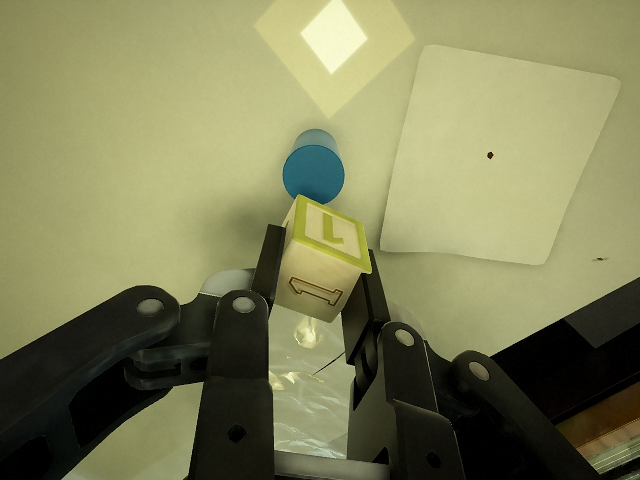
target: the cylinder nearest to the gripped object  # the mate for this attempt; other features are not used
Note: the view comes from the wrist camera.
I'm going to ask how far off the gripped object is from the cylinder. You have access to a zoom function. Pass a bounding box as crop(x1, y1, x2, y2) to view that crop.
crop(190, 30, 420, 260)
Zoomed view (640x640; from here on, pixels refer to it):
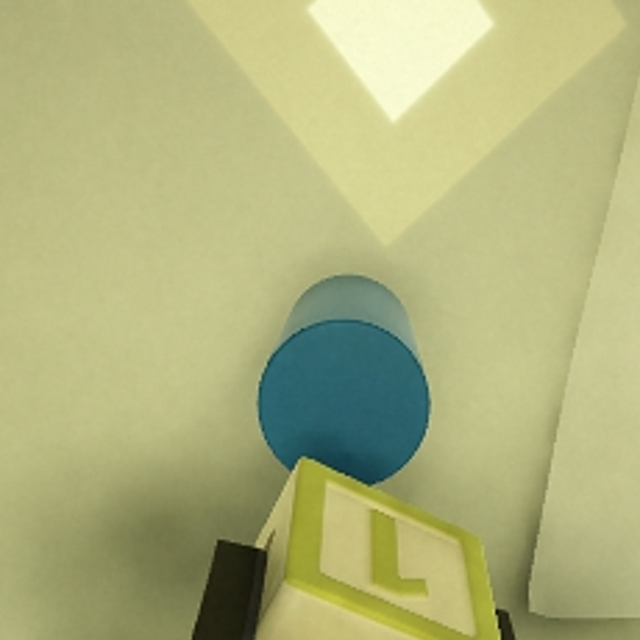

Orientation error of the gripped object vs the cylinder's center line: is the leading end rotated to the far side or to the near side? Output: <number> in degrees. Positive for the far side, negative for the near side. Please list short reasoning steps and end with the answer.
Leading end at (348, 572)
10 mm back along its center line: (346, 614)
If it were straight, that would be at (347, 603)
The difference has a component of 11.5 px to the far side
At about 6.3 px/mm, that's 11.5 / 6.3 = 1.8 mm
Its back end leans asin(1.8 / 10) = 10° that way, so its leading end points to the near side
Final answer: -10

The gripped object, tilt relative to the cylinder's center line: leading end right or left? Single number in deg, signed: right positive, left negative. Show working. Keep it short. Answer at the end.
Leading end at (348, 572)
10 mm back along its center line: (346, 614)
If it were straight, that would be at (347, 603)
The difference has a component of 0.3 px left
At about 7.11 px/mm, that's 0.3 / 7.11 = 0.0 mm
Its back end leans asin(0.0 / 10) = 0° that way
Final answer: 0

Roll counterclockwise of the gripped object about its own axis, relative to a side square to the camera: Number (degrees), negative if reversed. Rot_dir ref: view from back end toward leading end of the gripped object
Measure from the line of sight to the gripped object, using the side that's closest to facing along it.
-24

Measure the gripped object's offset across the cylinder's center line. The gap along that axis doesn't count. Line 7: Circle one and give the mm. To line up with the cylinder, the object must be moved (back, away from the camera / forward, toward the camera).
Forward, toward the camera, 18.5 mm

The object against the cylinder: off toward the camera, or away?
away
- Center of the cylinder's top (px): (343, 409)
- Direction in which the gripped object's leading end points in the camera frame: [0.01, -0.59, 0.80]

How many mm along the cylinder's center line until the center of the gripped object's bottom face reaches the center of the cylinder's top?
Can't tell exactly when looking along the axis: probably 12 to 28 mm. A side view would help.
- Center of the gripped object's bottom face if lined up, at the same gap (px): (340, 453)
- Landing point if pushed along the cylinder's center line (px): (350, 514)
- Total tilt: 11°
